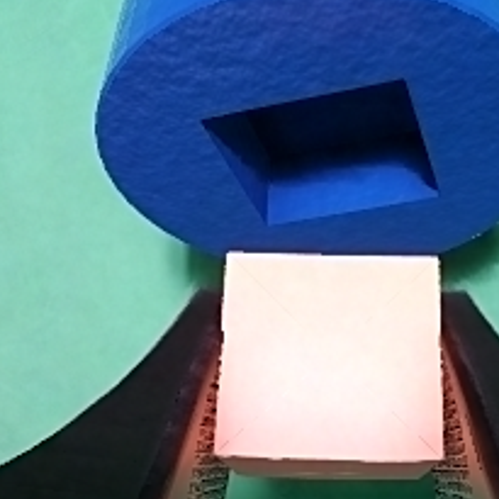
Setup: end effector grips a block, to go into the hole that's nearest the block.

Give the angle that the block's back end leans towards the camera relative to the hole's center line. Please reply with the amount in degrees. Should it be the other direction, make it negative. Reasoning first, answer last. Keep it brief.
If it were straight, the block would be seen about 62° from end-on
It's seen about 71° from end-on
Its back end leans 71 - 62 = 9° further from the camera, so its leading end points nearer to the camera
Answer: -9
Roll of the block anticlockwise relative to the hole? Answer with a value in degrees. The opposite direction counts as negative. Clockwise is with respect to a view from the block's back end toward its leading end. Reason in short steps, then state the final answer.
Across its leading end, its midline runs from (237, 284) to (427, 288)
Matched to the hole, that would run from (243, 293) to (426, 280)
So it's rolled about 16° clockwise
Answer: -16
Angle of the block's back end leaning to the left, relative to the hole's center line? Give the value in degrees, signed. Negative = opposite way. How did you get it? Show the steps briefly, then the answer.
Leading end at (332, 287)
20 mm back along its center line: (329, 409)
If it were straight, that would be at (334, 404)
The difference has a component of 5.1 px to the left
At about 6.66 px/mm, that's 5.1 / 6.66 = 0.8 mm
Its back end leans asin(0.8 / 20) = 2° that way, so its leading end points to the right
Answer: 2
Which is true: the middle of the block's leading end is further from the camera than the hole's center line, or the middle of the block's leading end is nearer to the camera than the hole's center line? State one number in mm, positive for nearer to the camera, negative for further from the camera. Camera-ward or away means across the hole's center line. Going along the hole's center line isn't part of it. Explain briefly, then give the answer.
Leading end at (332, 287), hole at (327, 160)
Gap along the axis ≈ 28.2 mm
Pushed straight in, it lands at (329, 149)
Its miss has a component of 10.9 px nearer to the camera
Scale that way ≈ 3.35 px/mm
Offset = 10.9 / 3.35 = 3.3 mm
Answer: 3.3
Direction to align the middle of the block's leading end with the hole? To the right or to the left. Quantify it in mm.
Left, 0.4 mm
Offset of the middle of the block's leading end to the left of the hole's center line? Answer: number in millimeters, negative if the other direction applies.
-0.4
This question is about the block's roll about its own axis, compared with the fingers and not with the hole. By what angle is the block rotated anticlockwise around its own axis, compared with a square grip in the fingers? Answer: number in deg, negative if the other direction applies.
0
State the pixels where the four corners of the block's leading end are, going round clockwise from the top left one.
(226, 251), (438, 256), (417, 315), (245, 311)
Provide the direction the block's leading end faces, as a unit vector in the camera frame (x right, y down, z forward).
[0.01, -0.85, 0.52]
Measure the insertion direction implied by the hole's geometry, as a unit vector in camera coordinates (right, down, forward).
[-0.03, -0.75, 0.66]
